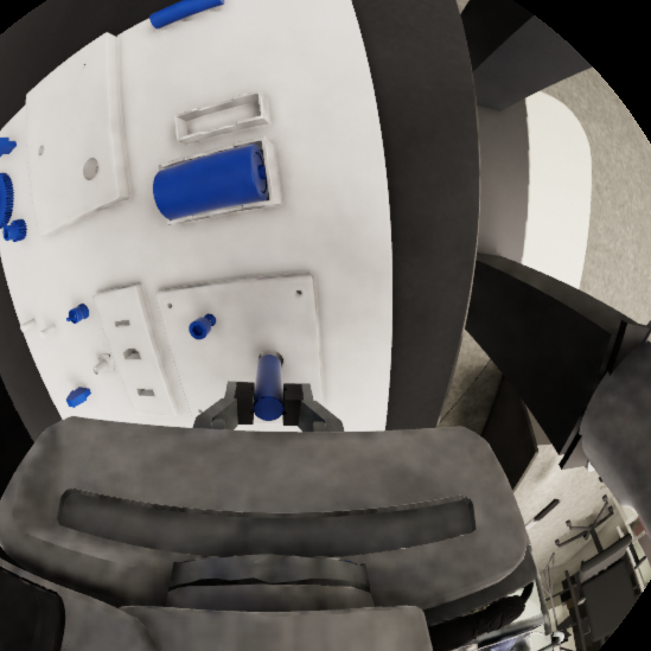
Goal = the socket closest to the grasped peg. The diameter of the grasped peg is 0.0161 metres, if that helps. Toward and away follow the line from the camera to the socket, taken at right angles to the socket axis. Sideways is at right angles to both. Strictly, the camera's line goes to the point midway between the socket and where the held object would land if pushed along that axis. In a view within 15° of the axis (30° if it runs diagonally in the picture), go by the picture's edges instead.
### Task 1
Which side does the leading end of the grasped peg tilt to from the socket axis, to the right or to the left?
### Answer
left

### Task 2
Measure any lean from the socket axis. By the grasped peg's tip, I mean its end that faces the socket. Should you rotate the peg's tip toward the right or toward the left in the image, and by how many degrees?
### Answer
Toward the right, 11°

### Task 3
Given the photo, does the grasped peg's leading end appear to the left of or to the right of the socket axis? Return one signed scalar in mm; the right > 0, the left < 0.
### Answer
-0.1

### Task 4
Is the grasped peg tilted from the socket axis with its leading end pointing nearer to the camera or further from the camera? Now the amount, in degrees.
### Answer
further, 6°

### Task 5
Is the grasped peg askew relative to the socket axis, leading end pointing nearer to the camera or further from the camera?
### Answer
further
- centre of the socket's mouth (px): x=270, y=361
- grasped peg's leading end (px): x=268, y=365
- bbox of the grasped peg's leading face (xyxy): [256, 354, 281, 375]
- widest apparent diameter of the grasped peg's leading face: 24 px
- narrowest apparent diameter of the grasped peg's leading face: 21 px
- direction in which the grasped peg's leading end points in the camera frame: [-0.03, -0.46, 0.89]
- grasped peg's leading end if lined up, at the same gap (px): x=269, y=364
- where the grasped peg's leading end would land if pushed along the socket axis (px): x=270, y=361
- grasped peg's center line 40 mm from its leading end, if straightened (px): x=252, y=400
